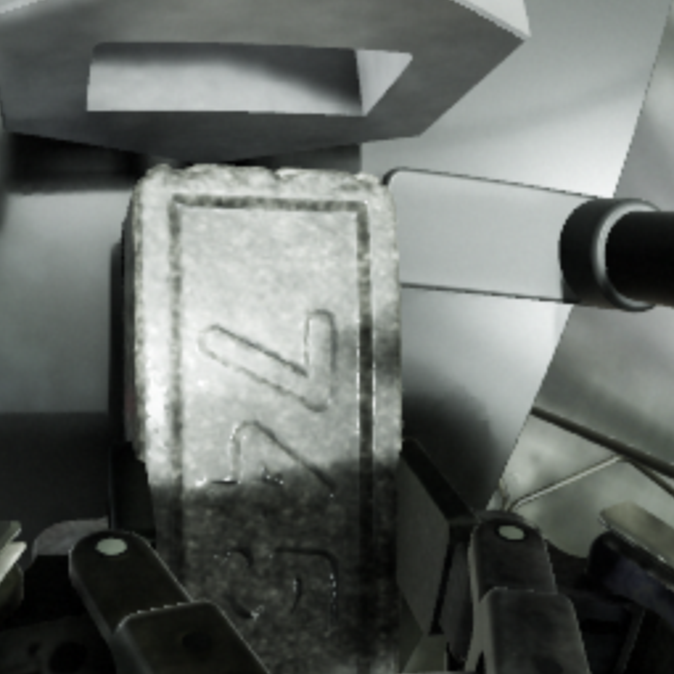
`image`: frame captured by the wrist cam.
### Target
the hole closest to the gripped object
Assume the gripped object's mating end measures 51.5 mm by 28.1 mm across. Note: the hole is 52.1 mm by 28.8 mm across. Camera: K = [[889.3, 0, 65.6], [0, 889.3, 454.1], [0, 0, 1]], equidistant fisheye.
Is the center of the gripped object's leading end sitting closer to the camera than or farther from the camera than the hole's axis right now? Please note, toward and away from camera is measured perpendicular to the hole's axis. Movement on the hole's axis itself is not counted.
farther

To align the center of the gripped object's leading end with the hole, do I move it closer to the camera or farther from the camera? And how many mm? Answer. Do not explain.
closer, 32 mm

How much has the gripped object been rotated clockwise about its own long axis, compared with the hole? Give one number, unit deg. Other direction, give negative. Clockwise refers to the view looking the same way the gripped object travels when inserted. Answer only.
0

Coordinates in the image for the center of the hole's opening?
[243, 80]

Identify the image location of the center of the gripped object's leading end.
[251, 180]

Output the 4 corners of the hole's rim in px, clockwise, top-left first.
[88, 42], [419, 54], [364, 116], [86, 111]

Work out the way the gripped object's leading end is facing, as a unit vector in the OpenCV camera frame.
[-0.02, -1.00, -0.02]

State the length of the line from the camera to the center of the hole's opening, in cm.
15.3 cm

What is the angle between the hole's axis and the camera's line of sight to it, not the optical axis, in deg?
67 degrees

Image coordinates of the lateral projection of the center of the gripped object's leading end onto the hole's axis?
[247, 125]

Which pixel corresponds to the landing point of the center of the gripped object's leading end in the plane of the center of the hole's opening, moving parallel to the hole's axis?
[248, 141]

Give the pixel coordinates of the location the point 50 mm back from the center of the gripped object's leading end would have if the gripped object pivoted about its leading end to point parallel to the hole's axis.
[264, 431]
